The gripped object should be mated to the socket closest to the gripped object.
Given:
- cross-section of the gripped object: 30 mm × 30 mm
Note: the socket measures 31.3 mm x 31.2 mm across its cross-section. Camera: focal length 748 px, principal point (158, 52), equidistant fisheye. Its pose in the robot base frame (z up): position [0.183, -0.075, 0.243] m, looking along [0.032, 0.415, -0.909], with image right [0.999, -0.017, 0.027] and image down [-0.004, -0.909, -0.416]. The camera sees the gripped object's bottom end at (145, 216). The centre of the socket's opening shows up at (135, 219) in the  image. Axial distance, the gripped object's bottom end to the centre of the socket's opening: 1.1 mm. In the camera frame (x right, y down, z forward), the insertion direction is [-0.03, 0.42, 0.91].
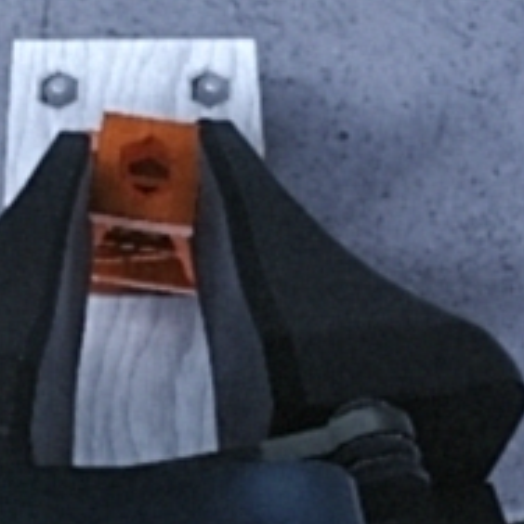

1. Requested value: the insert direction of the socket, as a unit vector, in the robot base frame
[0.00, 0.00, -1.00]
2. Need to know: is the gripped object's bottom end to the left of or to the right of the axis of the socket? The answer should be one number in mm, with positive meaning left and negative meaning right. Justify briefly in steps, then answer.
Lower end at (145, 216), socket at (135, 219)
Gap along the axis ≈ 1.1 mm
Pushed straight in, it lands at (145, 217)
Its miss has a component of 9.6 px right
Scale that way ≈ 4.74 px/mm
Offset = 9.6 / 4.74 = 2.0 mm
Answer: -2.0
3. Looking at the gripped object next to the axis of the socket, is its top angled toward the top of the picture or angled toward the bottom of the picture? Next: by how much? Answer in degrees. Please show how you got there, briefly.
Lower end at (145, 216)
30 mm back along its center line: (147, 183)
If it were straight, that would be at (147, 180)
The difference has a component of 3.6 px toward the bottom of the picture
At about 5.62 px/mm, that's 3.6 / 5.62 = 0.6 mm
Its top leans asin(0.6 / 30) = 1° that way, so its lower end points toward the top of the picture
Answer: 1° down
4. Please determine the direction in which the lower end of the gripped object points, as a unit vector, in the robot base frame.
[0.00, 0.02, -1.00]
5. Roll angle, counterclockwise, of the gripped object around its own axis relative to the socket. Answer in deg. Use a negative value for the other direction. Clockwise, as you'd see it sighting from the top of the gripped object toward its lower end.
-9
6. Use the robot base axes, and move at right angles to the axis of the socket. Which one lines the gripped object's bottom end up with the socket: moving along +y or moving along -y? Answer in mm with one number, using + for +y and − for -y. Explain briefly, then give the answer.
Move right ≈ -2.0 mm, along [1.00, -0.02, 0.00]
Move toward the bottom of the picture ≈ 0.4 mm, along [-0.02, -1.00, 0.00]
y: -2.0 × -0.02 + 0.4 × -1.0 = -0.4 mm
Answer: -0.4
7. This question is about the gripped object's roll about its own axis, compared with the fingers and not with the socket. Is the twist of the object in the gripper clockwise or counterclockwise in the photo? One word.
clockwise
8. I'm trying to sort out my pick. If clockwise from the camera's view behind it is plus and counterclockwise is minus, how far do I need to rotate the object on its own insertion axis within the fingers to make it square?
-9°
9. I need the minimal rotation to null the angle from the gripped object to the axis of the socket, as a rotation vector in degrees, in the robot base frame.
[-1, 0, 0]
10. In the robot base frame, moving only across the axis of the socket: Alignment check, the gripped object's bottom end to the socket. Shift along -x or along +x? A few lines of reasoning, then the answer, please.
Move right ≈ -2.0 mm, along [1.00, -0.02, 0.00]
Move toward the bottom of the picture ≈ 0.4 mm, along [-0.02, -1.00, 0.00]
x: -2.0 × 1.0 + 0.4 × -0.02 = -2.0 mm
Answer: -x
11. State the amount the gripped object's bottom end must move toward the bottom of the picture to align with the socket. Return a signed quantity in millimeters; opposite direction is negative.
0.4
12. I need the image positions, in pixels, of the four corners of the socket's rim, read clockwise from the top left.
(61, 147), (208, 147), (213, 292), (58, 294)
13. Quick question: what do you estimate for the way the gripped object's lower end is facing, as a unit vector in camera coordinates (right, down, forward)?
[-0.03, 0.40, 0.92]
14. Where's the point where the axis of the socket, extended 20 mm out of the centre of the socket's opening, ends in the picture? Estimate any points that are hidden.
(135, 197)
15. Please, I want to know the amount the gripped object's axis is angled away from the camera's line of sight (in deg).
11
